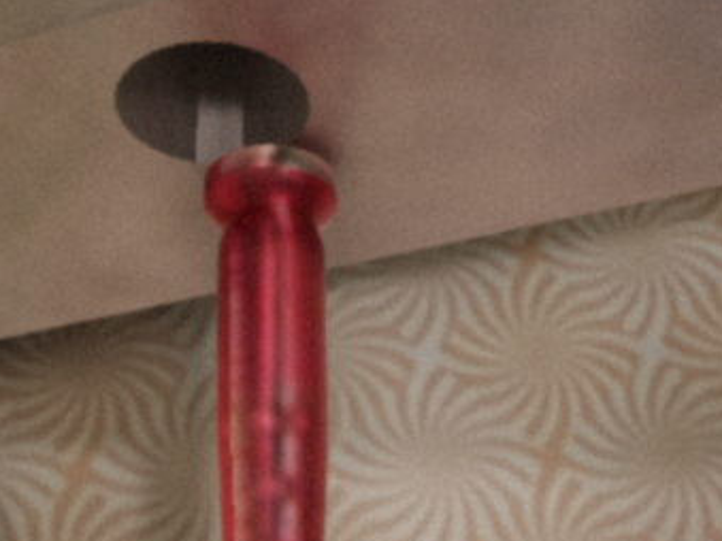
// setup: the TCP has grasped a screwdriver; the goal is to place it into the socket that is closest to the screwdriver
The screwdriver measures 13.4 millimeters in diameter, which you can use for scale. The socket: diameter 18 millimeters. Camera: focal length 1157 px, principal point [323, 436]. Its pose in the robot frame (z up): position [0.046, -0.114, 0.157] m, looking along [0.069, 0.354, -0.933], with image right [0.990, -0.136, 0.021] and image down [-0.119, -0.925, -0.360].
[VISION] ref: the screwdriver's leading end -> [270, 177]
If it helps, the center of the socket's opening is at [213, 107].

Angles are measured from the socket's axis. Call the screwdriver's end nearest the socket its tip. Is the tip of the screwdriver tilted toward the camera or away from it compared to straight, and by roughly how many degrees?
Away from the camera, 2°
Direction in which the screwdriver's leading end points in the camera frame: [-0.02, -0.92, 0.39]
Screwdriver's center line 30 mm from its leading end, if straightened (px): [271, 455]
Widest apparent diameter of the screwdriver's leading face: 134 px
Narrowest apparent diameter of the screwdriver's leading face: 79 px
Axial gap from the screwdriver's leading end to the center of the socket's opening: 0.8 mm
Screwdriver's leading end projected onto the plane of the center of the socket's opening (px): [270, 170]

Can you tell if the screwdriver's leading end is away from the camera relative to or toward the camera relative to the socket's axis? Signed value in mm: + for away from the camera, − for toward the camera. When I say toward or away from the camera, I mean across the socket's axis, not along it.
+9.9

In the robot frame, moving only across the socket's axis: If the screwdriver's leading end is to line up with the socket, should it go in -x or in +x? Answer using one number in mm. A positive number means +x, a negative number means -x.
-5.1

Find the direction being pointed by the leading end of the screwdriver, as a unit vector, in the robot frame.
[0.11, 0.99, -0.03]
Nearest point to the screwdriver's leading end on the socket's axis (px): [212, 115]

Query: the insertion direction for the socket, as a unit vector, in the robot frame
[0.12, 0.99, 0.00]

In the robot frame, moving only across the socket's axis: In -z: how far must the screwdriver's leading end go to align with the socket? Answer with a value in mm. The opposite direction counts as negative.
-10.2

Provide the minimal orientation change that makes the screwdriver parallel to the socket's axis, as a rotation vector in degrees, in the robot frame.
[2, 0, 0]
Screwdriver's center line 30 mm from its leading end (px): [272, 451]
